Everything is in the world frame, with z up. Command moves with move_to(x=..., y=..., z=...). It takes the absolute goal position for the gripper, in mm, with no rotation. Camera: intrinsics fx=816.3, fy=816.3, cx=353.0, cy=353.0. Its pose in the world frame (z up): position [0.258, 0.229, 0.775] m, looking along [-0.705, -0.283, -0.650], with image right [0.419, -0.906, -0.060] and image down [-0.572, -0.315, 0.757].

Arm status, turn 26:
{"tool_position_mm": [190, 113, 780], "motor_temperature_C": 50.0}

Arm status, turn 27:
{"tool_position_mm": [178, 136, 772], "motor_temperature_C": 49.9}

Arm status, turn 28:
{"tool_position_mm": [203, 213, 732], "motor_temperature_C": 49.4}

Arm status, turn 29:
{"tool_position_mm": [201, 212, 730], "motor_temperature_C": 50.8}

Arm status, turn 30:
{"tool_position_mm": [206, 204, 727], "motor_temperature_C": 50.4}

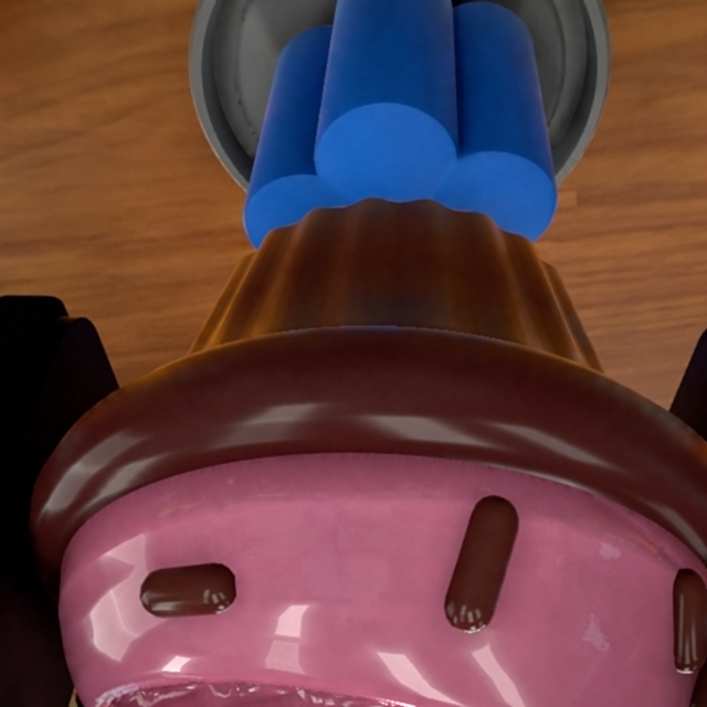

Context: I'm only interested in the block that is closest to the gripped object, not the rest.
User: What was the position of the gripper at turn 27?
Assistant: [178, 136, 772]

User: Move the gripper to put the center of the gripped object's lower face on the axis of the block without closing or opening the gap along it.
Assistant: move_to(x=198, y=200, z=727)

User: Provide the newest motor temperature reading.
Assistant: 50.4 C

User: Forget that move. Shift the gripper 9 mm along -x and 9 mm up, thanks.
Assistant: move_to(x=197, y=204, z=736)
